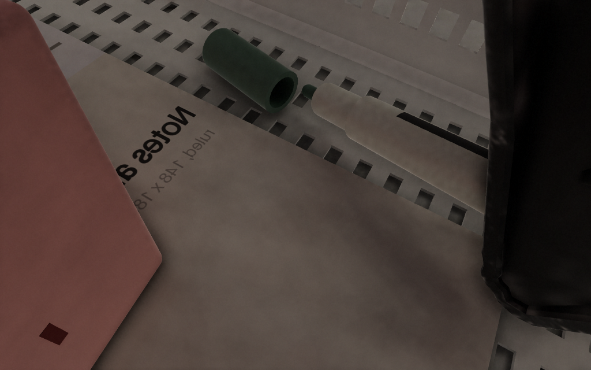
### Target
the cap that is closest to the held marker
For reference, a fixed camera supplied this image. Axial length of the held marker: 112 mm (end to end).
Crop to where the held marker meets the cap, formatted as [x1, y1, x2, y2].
[230, 50, 380, 200]
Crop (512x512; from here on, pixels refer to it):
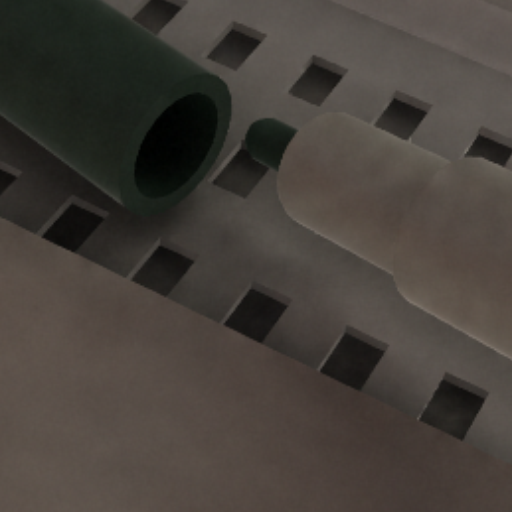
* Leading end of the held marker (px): (254, 134)
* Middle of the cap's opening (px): (176, 146)
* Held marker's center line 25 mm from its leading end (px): (465, 240)
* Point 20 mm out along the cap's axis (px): (350, 268)
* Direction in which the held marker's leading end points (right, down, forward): [-0.63, -0.48, 0.61]
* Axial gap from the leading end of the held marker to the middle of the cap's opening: 3 mm
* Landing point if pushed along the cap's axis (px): (228, 116)
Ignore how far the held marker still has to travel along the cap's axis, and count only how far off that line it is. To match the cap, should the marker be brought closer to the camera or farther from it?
Closer
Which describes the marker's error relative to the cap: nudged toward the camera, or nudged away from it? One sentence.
It's nudged away from the camera.
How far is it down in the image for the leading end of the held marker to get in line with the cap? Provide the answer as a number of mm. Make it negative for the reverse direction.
+5
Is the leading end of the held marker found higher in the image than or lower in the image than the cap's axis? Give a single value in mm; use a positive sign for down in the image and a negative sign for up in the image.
-5
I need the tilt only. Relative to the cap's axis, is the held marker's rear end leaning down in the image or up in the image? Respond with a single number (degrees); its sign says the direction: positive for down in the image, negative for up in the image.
-5
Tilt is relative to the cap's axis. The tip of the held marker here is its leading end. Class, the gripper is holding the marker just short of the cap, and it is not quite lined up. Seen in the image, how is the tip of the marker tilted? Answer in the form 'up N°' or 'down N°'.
down 5°
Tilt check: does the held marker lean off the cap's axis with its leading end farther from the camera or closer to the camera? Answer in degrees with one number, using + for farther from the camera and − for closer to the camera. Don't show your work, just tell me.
+15
